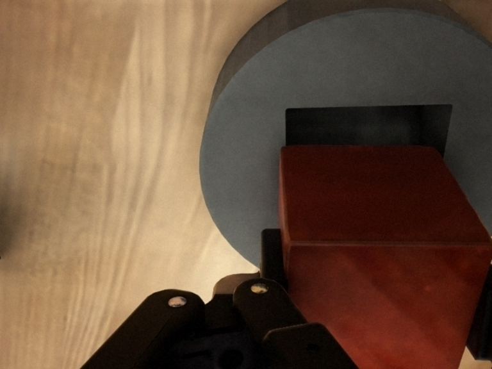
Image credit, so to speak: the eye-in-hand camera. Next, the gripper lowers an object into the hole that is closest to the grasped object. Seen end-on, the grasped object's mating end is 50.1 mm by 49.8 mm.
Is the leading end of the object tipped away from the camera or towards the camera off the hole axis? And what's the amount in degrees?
away, 1 degree
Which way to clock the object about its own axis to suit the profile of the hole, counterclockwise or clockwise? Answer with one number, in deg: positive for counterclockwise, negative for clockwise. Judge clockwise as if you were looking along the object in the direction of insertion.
2
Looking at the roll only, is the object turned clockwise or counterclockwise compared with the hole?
clockwise
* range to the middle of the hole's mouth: 17.5 cm
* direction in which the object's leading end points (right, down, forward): [0.03, -0.53, 0.85]
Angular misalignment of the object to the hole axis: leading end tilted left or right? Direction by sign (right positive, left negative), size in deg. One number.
-1
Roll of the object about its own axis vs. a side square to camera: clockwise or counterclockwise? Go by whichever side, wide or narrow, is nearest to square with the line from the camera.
clockwise
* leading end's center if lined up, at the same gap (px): (362, 177)
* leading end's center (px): (350, 208)
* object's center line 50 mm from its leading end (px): (376, 316)
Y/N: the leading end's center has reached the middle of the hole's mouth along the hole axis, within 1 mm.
yes
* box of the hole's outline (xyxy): [285, 103, 453, 237]
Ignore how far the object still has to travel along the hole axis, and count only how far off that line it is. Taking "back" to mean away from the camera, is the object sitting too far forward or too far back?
too far back
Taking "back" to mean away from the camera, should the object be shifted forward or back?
forward
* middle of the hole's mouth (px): (362, 176)
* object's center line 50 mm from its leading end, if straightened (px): (374, 319)
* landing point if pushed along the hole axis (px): (349, 206)
